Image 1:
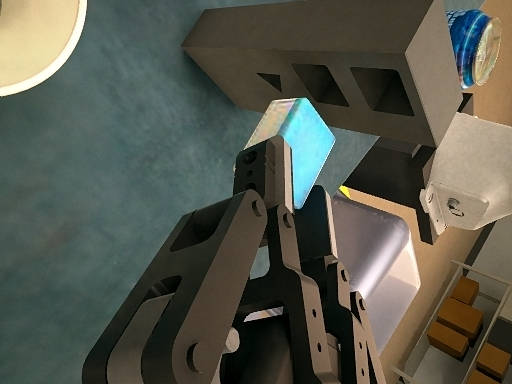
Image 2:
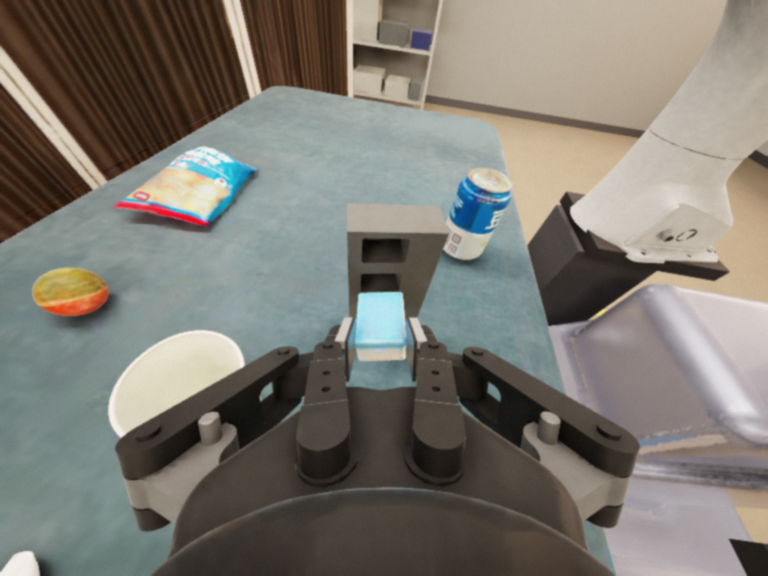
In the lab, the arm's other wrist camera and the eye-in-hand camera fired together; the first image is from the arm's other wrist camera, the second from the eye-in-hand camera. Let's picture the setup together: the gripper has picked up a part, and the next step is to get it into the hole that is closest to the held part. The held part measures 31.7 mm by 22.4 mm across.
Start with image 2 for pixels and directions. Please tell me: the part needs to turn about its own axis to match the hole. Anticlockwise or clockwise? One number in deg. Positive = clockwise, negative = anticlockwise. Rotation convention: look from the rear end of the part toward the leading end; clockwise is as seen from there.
7

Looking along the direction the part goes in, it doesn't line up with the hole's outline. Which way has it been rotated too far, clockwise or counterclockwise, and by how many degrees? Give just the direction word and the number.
counterclockwise 7

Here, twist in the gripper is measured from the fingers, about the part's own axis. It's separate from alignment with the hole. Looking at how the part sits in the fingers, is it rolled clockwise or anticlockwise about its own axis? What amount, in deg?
Anticlockwise, 3°

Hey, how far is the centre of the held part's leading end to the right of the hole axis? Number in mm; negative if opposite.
-1

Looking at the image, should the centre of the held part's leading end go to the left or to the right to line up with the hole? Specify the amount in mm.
Right, 1 mm

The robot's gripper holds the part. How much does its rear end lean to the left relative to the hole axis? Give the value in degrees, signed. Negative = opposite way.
4

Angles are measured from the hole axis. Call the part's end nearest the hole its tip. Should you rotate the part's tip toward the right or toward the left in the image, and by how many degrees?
Toward the left, 4°

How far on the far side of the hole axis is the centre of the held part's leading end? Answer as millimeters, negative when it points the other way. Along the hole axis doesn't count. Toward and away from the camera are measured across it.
-4

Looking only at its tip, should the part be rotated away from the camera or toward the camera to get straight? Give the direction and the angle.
Toward the camera, 7°
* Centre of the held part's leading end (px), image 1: (305, 118)
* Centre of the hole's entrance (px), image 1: (320, 85)
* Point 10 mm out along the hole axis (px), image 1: (311, 101)
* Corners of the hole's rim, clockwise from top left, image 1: (289, 62), (326, 65), (350, 107), (315, 102)
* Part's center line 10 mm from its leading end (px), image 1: (296, 134)
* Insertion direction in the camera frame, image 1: [0.50, -0.85, 0.15]
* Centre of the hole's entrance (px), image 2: (380, 283)
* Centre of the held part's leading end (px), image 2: (381, 301)
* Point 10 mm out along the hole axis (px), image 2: (381, 292)
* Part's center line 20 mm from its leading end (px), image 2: (381, 323)
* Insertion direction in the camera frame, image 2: [-0.09, -0.79, 0.61]
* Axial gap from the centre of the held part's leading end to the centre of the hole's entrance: 21 mm
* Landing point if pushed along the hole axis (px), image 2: (378, 279)
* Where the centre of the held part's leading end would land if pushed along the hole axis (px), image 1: (325, 83)

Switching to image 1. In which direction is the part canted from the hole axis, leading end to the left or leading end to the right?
Left

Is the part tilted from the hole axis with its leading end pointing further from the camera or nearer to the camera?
Further

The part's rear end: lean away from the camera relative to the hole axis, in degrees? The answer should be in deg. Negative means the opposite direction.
-8
